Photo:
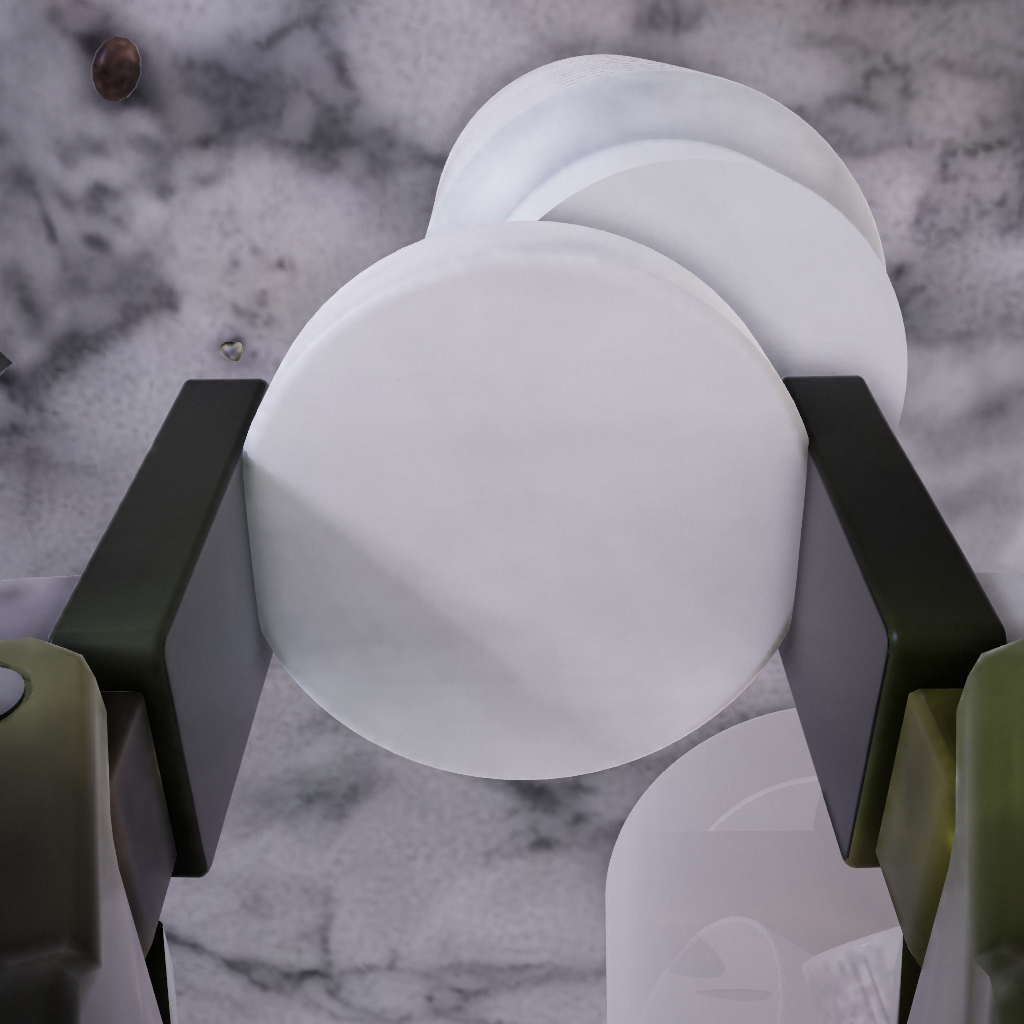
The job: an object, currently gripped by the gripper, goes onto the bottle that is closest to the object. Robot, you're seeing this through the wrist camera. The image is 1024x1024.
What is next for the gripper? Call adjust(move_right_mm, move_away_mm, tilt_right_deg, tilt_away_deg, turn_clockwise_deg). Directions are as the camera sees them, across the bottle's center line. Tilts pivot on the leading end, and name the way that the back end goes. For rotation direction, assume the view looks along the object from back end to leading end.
adjust(16.0, -2.2, 1, -3, 0)
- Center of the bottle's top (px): (684, 390)
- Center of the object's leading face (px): (524, 489)
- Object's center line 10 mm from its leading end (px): (527, 541)
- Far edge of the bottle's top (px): (733, 586)
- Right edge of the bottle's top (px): (907, 326)
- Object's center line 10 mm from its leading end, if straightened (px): (527, 534)
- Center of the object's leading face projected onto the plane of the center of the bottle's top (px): (522, 461)
